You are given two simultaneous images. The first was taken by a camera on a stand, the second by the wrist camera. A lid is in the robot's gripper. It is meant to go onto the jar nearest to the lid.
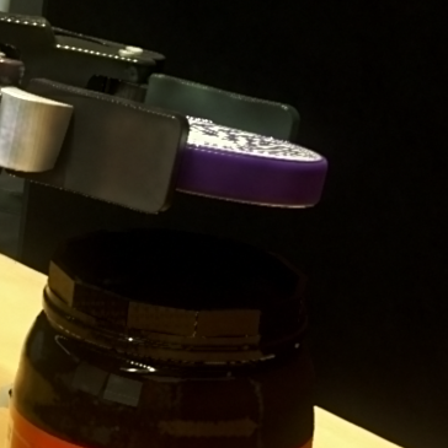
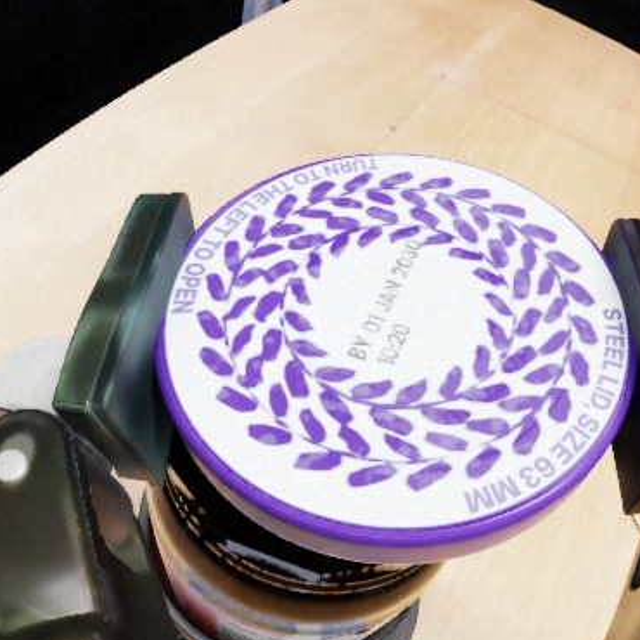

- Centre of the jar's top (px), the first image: [180, 267]
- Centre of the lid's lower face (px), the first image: [176, 172]
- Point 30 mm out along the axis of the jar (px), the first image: [194, 143]
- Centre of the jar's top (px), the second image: [330, 408]
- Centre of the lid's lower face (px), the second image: [395, 344]
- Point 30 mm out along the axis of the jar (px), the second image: [365, 305]
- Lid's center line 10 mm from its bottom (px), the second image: [399, 299]
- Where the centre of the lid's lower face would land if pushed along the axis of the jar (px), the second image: [362, 419]
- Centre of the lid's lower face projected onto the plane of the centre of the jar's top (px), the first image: [164, 272]
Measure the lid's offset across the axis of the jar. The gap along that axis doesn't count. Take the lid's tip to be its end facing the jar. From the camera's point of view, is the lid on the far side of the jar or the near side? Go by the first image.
The near side
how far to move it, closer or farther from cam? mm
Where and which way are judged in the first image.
farther, 5 mm
